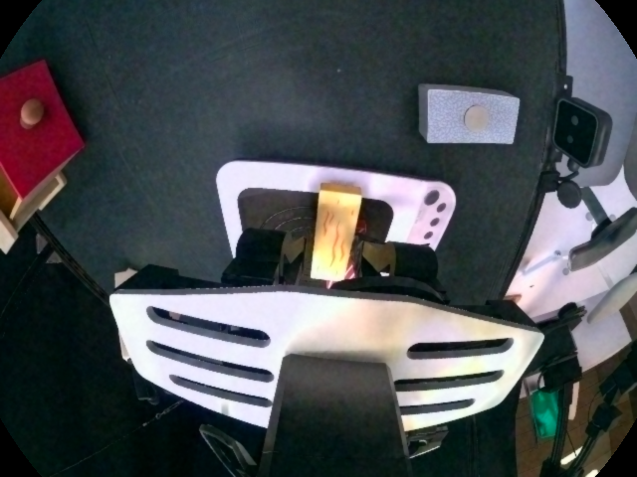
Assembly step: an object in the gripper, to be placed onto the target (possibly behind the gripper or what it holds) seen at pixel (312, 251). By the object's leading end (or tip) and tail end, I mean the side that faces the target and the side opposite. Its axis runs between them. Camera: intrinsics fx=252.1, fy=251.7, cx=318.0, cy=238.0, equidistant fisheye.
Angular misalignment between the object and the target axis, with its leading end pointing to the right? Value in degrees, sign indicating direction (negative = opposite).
1
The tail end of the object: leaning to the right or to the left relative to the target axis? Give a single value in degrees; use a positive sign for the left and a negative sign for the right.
1
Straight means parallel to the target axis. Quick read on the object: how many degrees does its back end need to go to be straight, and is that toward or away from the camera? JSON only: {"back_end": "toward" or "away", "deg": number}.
{"back_end": "away", "deg": 5}
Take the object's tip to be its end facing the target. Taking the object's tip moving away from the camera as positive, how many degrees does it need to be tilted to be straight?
-5°
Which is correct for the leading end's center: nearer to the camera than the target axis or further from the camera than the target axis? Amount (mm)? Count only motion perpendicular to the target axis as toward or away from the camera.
34 mm nearer
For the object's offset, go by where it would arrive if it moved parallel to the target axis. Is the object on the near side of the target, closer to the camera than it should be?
Yes
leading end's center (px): [333, 232]
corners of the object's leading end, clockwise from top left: [320, 181], [361, 186], [343, 271], [311, 268]
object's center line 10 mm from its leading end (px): [333, 241]
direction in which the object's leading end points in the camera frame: [0.08, -0.63, 0.77]
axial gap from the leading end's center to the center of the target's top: 12 mm
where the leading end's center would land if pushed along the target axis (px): [334, 221]
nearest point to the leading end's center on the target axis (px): [310, 262]
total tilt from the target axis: 5°
